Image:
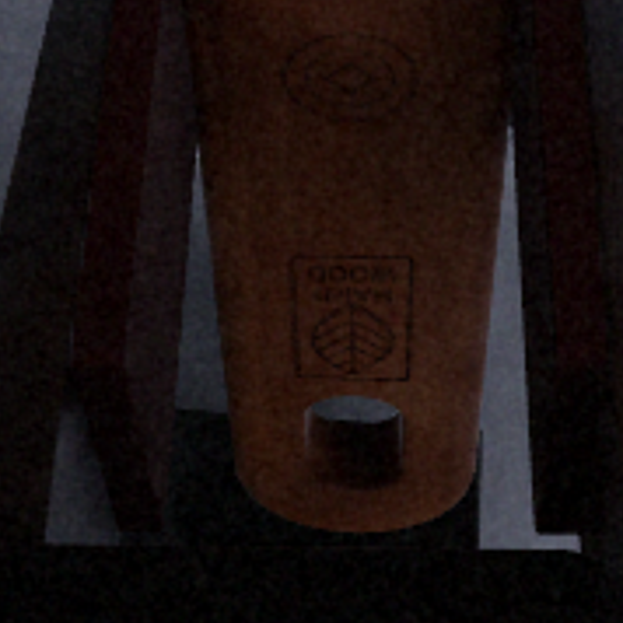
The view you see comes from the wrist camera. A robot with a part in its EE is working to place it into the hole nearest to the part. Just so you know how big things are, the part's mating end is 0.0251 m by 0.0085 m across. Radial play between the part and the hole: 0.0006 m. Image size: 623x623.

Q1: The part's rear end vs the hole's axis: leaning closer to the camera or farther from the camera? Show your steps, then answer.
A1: Leading end at [355, 505]
50 mm back along its center line: [353, 245]
If it were straight, that would be at [352, 279]
The difference has a component of 34.6 px farther from the camera
At about 9.88 px/mm, that's 34.6 / 9.88 = 3.5 mm
Its rear end leans asin(3.5 / 50) = 4° that way, so its leading end points closer to the camera
Final answer: farther

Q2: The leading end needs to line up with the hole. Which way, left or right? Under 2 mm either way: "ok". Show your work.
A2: Leading end at [355, 505], hole at [292, 511]
Gap along the axis ≈ 1.6 mm
Pushed straight in, it lands at [355, 511]
Its miss has a component of 62.6 px right
Scale that way ≈ 9.05 px/mm
Offset = 62.6 / 9.05 = 6.9 mm
Final answer: left

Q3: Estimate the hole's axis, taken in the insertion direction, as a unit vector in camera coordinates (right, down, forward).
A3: [0.04, 0.59, 0.81]

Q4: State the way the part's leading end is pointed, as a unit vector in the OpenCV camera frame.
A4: [0.03, 0.65, 0.76]

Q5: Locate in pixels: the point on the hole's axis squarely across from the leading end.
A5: [292, 505]
